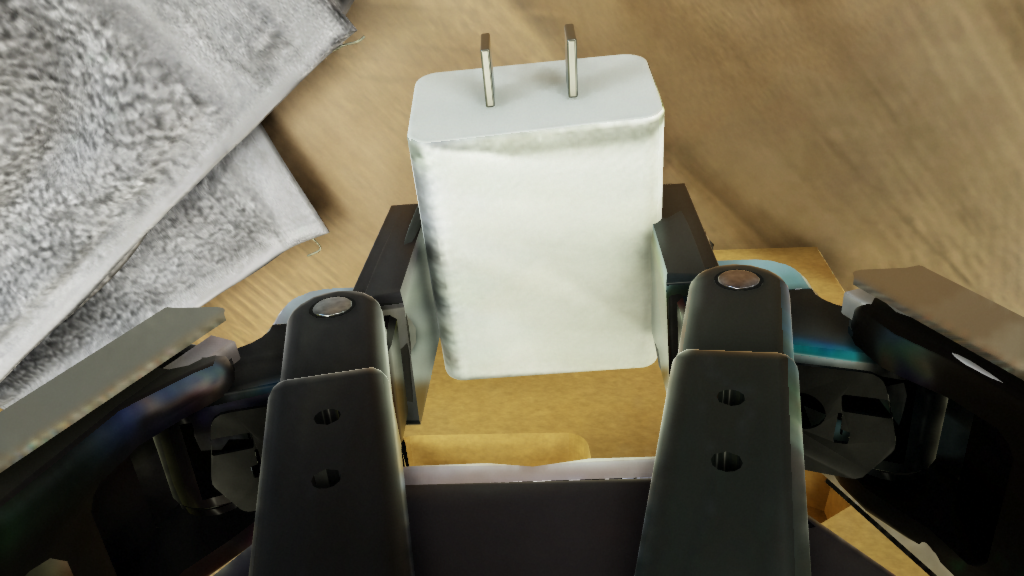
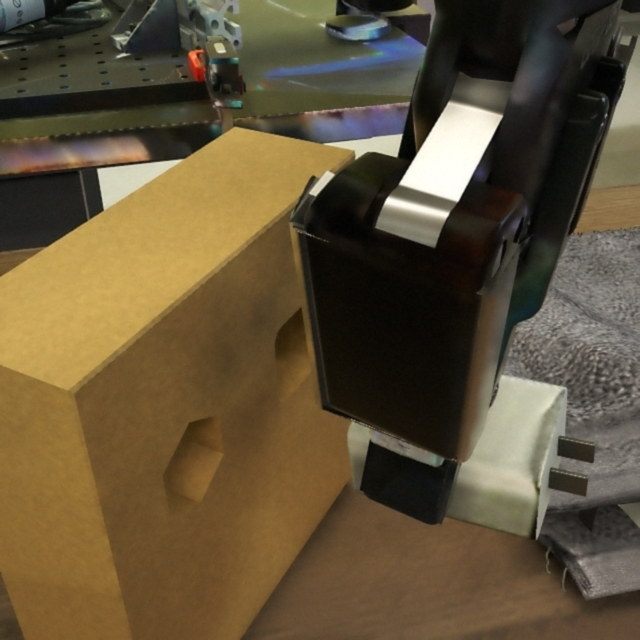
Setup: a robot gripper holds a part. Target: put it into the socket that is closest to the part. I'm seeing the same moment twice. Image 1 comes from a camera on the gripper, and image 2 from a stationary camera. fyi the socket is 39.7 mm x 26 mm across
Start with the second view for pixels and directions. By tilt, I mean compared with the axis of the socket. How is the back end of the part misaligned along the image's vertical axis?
Tilted up
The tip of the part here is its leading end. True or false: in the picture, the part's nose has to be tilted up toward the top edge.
True
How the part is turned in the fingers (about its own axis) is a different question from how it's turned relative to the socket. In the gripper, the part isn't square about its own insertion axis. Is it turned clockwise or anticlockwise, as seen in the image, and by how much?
anticlockwise, 2°
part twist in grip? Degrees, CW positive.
-2°
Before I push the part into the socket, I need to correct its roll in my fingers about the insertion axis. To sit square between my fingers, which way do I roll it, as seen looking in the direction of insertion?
Clockwise
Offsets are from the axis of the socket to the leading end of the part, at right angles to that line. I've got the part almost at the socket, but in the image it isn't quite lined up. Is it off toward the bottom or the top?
bottom
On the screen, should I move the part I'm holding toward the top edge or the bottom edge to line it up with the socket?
top
